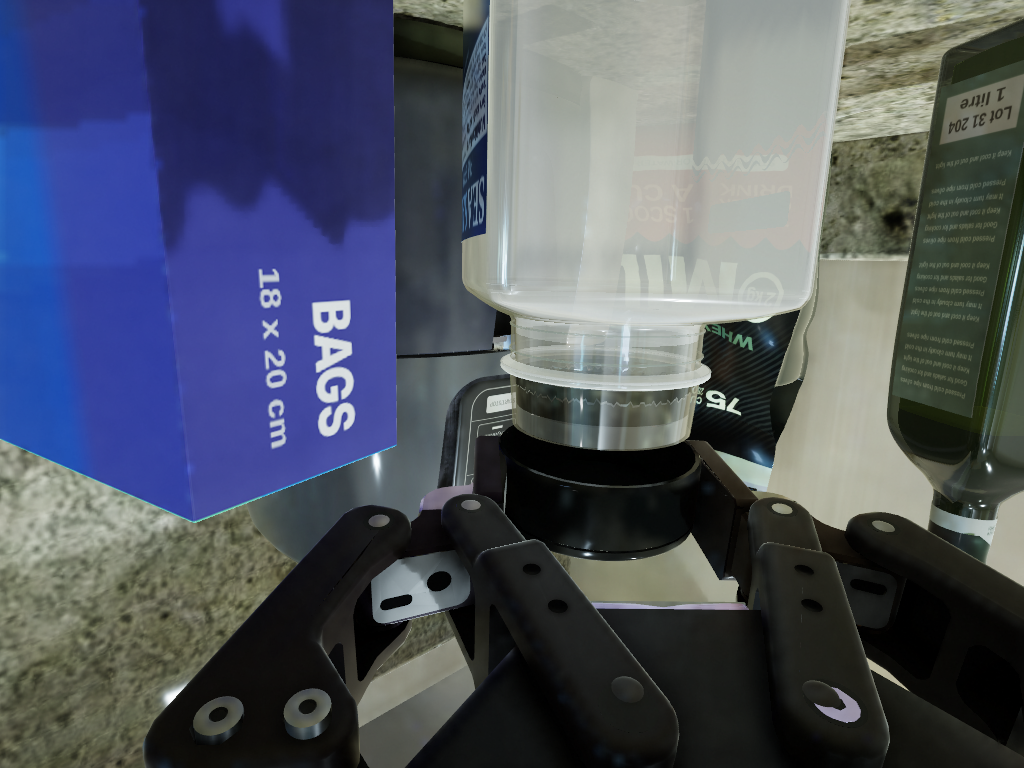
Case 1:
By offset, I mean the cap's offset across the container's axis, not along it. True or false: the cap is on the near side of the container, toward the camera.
True
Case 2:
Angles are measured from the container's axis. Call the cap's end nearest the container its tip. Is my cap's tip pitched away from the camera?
No.
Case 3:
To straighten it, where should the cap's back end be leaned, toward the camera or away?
It should be leaned toward the camera.
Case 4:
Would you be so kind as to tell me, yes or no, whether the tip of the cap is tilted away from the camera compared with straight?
No
